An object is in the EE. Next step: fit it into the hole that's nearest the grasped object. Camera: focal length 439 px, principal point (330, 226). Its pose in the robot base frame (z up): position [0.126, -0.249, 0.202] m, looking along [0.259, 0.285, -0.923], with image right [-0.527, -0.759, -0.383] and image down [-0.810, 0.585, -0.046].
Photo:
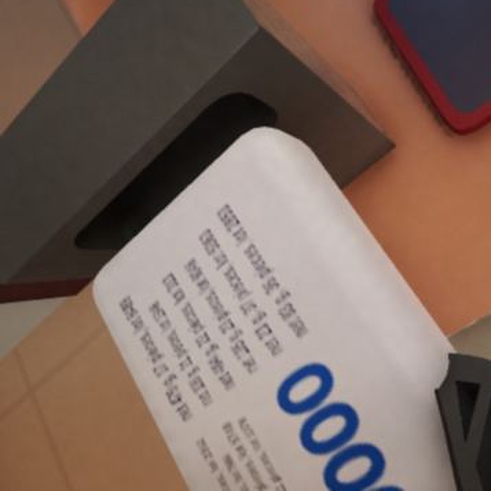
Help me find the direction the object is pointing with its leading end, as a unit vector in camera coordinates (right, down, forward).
[-0.55, -0.80, 0.24]

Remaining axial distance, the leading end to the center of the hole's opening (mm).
12.7 mm

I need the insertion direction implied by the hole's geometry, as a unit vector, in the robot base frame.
[1.00, 0.00, 0.00]

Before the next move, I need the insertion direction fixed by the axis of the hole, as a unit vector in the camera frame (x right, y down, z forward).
[-0.53, -0.81, 0.26]

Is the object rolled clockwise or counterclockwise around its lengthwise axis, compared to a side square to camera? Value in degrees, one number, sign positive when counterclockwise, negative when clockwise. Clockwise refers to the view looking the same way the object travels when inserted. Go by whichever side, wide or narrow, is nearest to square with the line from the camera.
31

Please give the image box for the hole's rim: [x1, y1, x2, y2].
[73, 92, 276, 249]

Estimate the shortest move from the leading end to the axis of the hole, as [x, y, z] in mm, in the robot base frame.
[0.0, 4.2, -6.7]

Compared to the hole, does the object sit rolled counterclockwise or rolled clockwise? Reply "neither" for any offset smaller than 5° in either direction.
neither

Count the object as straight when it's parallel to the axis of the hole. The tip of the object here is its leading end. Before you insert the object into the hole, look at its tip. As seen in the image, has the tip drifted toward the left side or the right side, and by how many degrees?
The left side, 2 degrees

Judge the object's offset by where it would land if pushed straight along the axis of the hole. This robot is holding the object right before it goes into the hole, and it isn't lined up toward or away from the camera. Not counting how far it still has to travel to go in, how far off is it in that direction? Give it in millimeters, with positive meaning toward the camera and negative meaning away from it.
+7.9 mm

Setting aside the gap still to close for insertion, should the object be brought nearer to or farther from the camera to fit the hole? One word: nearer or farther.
farther

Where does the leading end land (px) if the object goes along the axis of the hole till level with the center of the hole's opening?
(170, 168)

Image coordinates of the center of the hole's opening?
(177, 181)

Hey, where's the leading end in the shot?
(190, 205)
